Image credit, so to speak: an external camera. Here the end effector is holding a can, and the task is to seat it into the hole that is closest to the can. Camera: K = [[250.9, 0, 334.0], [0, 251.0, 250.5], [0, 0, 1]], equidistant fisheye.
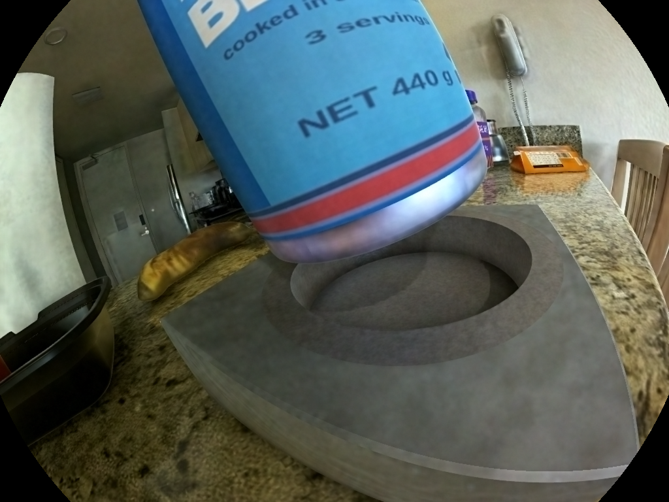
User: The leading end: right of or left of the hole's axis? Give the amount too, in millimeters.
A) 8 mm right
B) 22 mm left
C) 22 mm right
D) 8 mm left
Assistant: D
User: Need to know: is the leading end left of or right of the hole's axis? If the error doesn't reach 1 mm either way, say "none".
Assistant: left
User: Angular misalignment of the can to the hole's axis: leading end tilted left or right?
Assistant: right
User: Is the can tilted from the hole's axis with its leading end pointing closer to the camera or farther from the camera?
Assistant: farther
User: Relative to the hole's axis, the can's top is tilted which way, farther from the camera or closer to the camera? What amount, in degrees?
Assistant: closer, 9 degrees
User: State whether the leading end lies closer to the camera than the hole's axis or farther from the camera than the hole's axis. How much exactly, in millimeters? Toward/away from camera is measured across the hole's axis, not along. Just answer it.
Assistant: farther, 7 mm
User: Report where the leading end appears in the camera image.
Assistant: (374, 194)
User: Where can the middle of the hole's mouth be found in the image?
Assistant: (408, 249)
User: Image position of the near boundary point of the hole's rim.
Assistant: (427, 327)
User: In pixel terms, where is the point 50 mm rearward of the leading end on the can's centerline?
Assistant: (302, 52)
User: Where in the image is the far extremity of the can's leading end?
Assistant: (371, 171)
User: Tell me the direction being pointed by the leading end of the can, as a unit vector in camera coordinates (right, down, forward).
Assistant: [0.44, 0.80, 0.41]
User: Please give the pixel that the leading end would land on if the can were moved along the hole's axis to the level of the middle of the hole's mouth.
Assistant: (383, 245)
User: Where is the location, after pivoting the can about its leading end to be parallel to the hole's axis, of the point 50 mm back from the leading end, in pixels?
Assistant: (339, 47)
